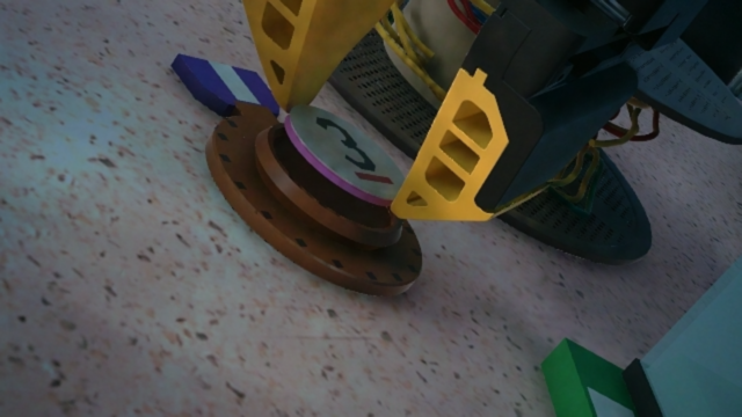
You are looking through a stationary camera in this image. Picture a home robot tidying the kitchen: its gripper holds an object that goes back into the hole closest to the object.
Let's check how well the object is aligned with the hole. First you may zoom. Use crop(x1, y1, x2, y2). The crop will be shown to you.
crop(220, 40, 490, 310)
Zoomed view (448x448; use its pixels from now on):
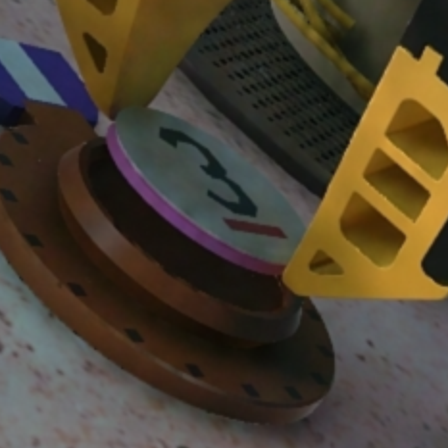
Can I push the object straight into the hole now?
Not yet. Shift the object 1.4 mm right and 1.8 mm away from the camera. Then push it straight in.
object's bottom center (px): x=204, y=197
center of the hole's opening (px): x=193, y=225
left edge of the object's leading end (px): x=109, y=125
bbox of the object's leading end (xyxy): [105, 121, 299, 277]
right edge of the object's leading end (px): x=297, y=268
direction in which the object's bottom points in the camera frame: [-0.57, 0.73, 0.36]
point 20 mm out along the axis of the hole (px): x=259, y=137
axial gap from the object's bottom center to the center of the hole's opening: 6.0 mm
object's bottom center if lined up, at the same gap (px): x=213, y=199
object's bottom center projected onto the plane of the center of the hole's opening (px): x=184, y=223
